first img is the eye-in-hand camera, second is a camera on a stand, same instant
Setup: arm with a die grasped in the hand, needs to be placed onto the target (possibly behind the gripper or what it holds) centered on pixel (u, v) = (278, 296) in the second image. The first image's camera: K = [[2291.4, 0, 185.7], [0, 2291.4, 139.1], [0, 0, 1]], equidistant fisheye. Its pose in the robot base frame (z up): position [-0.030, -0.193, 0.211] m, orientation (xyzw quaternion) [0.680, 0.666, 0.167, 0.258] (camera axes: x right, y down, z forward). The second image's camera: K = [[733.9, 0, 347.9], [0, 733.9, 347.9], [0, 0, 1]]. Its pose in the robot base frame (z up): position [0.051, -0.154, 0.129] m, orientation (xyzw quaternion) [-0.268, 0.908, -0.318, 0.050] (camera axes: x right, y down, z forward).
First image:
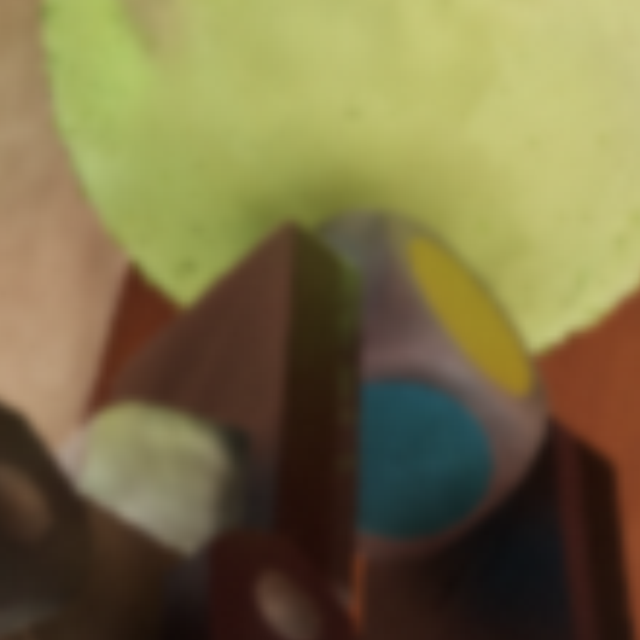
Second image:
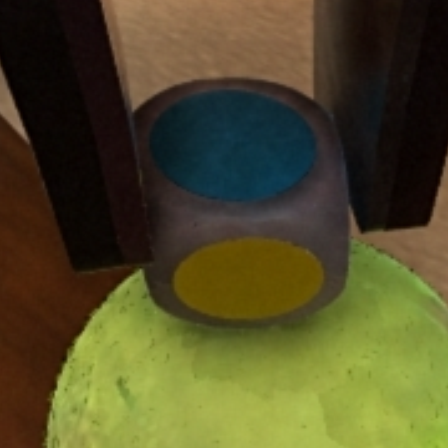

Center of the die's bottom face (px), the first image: (370, 315)
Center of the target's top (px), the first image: (370, 246)
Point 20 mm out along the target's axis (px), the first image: (356, 410)
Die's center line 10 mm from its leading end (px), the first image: (375, 387)
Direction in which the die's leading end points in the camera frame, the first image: [0.02, -0.50, 0.87]
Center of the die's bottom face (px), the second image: (244, 261)
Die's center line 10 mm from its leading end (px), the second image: (242, 204)
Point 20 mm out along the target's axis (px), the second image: (278, 158)
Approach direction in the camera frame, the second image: [-0.08, 0.60, 0.79]
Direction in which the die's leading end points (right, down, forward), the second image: [-0.10, 0.49, 0.86]
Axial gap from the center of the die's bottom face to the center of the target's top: 3.1 mm
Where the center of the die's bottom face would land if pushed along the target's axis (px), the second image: (244, 280)
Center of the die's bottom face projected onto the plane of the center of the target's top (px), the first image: (372, 291)

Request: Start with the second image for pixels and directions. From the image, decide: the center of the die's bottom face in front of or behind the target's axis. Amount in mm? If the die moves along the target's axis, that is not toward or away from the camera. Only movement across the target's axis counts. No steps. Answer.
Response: 2.7 mm behind

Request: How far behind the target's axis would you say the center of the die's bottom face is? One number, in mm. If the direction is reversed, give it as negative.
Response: +2.7

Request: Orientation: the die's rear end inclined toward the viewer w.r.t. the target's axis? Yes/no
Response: Yes

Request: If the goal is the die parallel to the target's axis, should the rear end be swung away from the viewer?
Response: Yes
